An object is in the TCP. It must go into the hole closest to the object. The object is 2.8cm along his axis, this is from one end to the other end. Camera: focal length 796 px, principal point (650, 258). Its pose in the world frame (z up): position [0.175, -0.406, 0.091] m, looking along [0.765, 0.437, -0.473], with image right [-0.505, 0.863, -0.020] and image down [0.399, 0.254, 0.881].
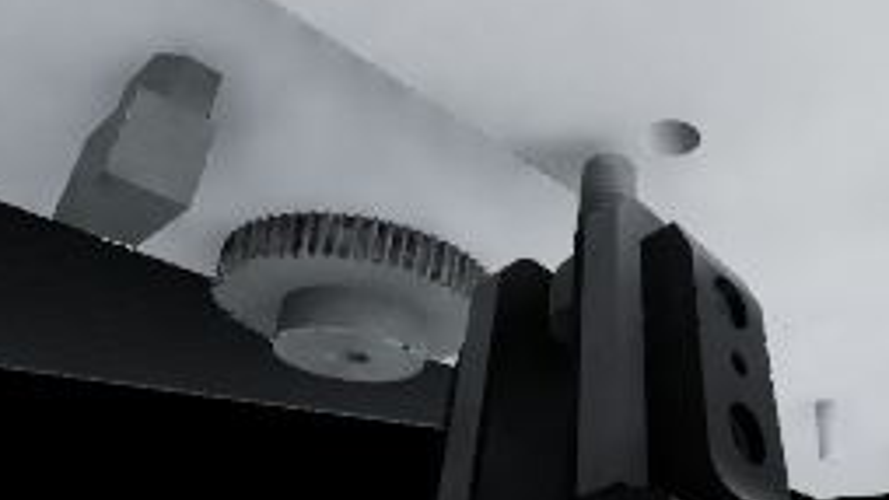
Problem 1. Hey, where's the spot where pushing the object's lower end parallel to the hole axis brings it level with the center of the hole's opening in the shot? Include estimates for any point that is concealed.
(611, 142)
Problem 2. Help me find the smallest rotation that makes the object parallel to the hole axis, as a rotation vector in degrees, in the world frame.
[-6, 9, 0]
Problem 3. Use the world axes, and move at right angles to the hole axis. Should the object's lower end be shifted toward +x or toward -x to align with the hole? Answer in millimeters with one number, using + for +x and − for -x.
-5
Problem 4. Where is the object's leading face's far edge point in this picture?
(609, 191)
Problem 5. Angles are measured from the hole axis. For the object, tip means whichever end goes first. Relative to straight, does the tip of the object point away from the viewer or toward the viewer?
away
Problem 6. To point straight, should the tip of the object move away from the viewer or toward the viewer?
toward
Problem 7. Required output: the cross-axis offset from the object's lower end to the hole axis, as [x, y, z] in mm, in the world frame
[-5.2, 7.1, 0.0]
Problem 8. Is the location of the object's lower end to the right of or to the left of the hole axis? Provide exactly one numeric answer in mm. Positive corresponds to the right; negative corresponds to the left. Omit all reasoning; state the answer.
-9
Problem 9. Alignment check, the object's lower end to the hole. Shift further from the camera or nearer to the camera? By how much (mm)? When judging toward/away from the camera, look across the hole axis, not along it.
nearer, 1 mm
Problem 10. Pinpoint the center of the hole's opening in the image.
(670, 139)
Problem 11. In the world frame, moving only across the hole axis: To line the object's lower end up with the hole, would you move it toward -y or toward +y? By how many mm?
+y, 7 mm
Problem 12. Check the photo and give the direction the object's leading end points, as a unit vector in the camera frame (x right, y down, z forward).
[0.03, -0.78, 0.63]
